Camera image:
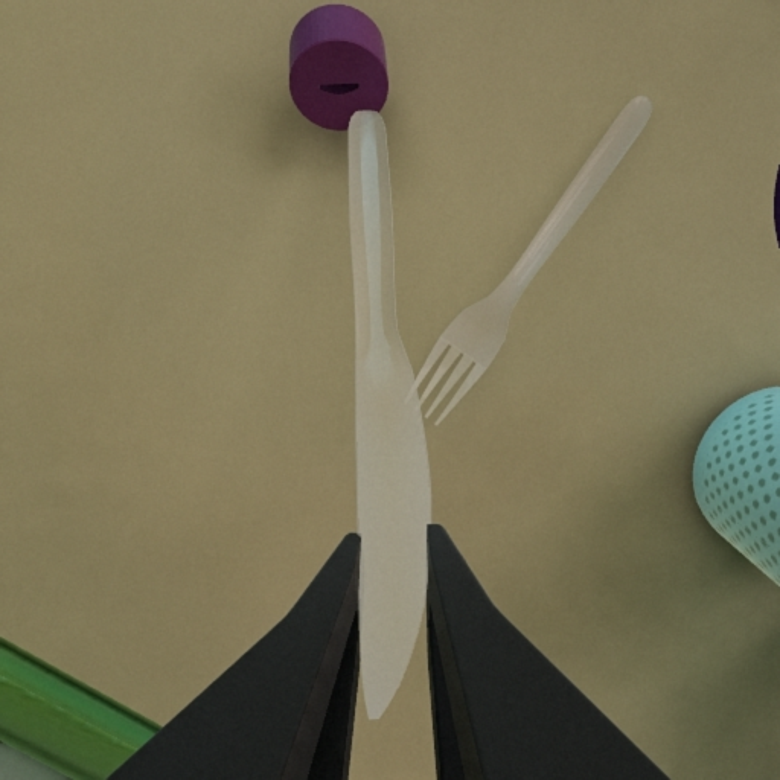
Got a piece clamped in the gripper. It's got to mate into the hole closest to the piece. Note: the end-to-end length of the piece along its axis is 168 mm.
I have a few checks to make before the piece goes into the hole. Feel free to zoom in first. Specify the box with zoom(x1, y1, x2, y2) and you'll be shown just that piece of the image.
zoom(280, 40, 490, 250)
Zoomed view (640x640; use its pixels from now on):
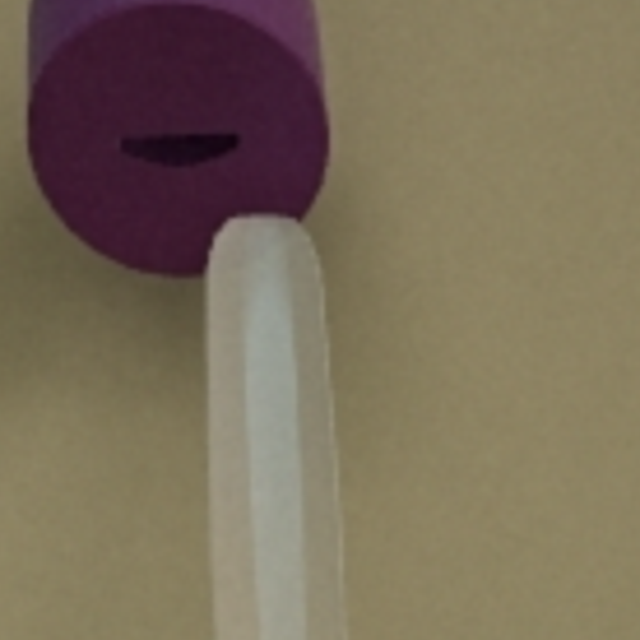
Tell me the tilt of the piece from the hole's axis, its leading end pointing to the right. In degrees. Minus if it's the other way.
+1
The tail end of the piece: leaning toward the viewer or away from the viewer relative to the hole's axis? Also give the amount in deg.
4° toward
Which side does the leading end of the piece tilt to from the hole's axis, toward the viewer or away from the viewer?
away
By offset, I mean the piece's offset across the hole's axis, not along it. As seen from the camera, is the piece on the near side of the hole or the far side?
far
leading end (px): (260, 217)
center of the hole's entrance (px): (179, 151)
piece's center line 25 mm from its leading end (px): (270, 376)
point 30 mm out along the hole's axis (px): (189, 364)
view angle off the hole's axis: 37°
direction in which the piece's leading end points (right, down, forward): [-0.06, -0.88, 0.47]
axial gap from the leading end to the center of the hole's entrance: 2.9 mm
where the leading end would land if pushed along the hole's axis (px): (259, 198)
